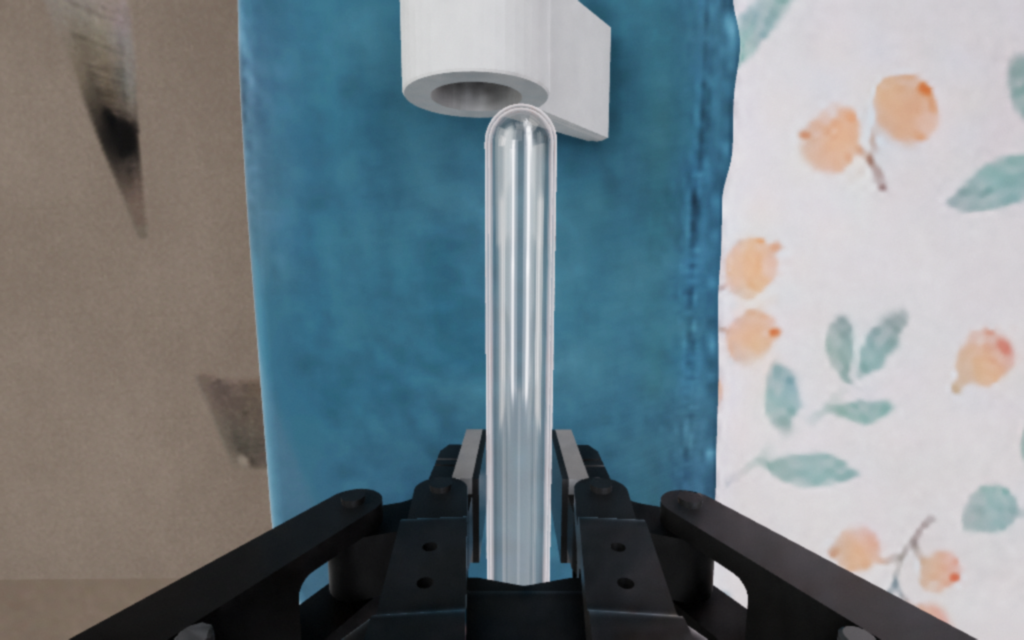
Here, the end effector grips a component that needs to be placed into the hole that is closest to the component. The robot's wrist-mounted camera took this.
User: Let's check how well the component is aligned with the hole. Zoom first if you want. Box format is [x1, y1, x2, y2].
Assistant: [380, 80, 720, 420]
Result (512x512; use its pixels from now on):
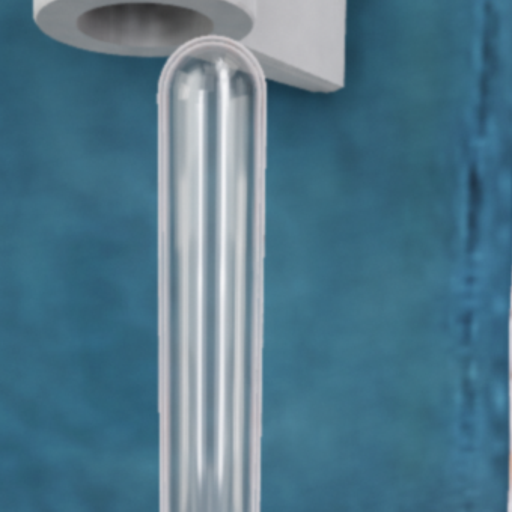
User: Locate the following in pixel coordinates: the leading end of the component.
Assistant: (212, 37)
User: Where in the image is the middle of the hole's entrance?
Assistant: (145, 26)
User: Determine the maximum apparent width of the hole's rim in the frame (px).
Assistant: 138 px
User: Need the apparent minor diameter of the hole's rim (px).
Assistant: 44 px
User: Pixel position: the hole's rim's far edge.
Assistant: (148, 46)
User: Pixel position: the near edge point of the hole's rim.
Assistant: (142, 2)
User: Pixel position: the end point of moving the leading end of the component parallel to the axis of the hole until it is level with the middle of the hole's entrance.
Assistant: (212, 29)
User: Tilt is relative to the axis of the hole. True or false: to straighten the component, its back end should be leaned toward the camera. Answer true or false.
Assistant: true
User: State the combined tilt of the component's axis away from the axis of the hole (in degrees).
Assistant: 2°
